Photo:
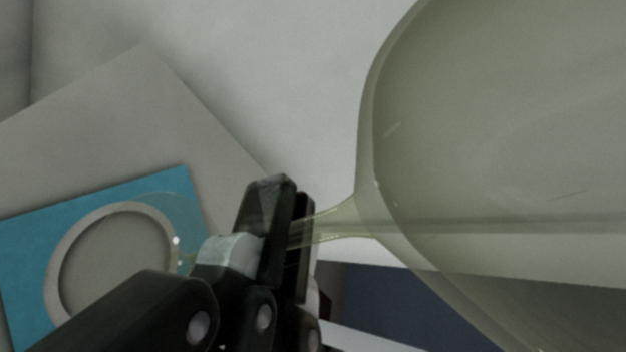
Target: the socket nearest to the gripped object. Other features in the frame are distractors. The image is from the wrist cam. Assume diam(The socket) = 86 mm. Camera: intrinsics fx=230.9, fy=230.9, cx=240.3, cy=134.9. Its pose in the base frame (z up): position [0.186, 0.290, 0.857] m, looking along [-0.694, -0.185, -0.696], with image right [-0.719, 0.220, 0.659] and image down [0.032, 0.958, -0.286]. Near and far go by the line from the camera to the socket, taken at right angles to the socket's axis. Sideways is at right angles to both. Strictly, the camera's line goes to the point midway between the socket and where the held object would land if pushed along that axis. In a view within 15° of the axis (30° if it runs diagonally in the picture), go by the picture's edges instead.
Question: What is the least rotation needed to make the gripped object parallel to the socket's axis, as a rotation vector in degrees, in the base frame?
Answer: [-11, 10, 0]
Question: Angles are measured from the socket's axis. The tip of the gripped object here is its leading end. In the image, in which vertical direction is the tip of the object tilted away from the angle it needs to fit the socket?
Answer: Down
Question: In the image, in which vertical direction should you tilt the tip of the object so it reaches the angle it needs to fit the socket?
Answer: Up
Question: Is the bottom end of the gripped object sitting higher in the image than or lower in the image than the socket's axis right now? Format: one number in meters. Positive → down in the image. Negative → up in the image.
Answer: -0.003
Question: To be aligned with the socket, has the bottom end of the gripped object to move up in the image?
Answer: no
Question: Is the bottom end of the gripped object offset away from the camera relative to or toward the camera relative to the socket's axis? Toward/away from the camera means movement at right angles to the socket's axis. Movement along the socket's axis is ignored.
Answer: toward
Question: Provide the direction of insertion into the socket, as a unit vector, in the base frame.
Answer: [0.00, 0.00, -1.00]
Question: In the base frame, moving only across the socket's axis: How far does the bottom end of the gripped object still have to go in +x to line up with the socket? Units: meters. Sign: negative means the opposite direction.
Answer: -0.007
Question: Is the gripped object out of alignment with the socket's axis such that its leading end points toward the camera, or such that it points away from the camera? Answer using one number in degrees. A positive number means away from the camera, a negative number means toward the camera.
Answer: -2
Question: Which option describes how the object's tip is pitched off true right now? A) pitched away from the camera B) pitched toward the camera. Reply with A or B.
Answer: B
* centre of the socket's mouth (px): (122, 263)
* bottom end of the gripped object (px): (167, 270)
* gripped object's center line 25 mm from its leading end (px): (197, 261)
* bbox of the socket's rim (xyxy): [58, 210, 170, 327]
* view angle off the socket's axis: 18°
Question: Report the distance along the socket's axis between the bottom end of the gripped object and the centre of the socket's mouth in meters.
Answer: Can't tell exactly from this far: about 0.097 to 0.122 m. A closer look would settle it.
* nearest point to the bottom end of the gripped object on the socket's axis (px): (182, 283)
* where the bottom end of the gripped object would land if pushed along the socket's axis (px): (112, 255)
